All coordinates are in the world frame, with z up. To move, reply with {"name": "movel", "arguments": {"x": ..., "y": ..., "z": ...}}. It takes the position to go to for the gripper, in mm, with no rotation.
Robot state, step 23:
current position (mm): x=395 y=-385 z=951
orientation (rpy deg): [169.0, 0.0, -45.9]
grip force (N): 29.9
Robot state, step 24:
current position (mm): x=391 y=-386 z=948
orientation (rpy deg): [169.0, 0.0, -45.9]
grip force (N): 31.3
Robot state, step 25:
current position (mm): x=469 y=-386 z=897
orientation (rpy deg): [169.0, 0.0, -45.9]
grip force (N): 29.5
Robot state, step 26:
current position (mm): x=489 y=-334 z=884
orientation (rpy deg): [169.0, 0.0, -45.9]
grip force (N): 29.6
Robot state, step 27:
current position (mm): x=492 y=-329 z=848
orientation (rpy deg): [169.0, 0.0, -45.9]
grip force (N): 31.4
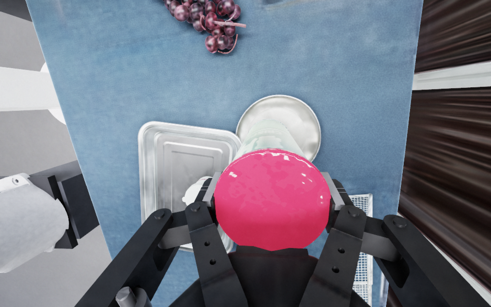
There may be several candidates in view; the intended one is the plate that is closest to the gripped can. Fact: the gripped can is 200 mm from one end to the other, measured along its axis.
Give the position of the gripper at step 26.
x=489 y=-334 z=884
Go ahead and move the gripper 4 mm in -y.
{"name": "movel", "arguments": {"x": 492, "y": -333, "z": 848}}
